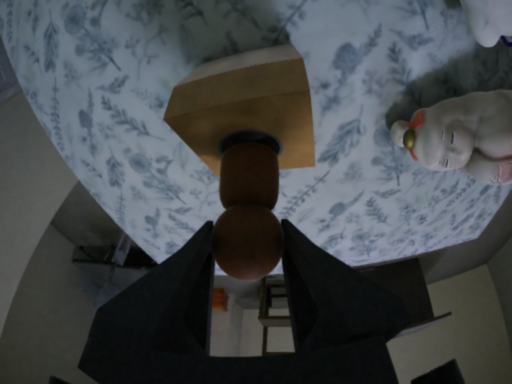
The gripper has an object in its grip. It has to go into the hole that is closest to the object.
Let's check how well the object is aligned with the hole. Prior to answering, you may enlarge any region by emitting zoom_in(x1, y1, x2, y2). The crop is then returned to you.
zoom_in(140, 80, 390, 330)
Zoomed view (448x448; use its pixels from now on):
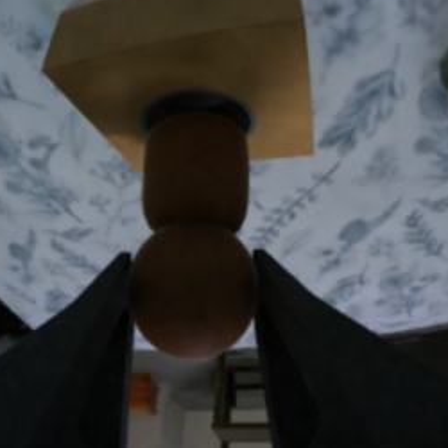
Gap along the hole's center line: 3.4 mm
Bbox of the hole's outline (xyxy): [144, 92, 250, 149]
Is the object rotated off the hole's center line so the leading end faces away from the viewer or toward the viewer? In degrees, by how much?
0°
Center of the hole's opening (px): (197, 124)
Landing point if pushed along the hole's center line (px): (197, 127)
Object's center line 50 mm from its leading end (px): (192, 298)
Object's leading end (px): (197, 136)
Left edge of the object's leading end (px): (149, 135)
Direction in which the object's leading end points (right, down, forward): [0.02, -0.93, 0.36]
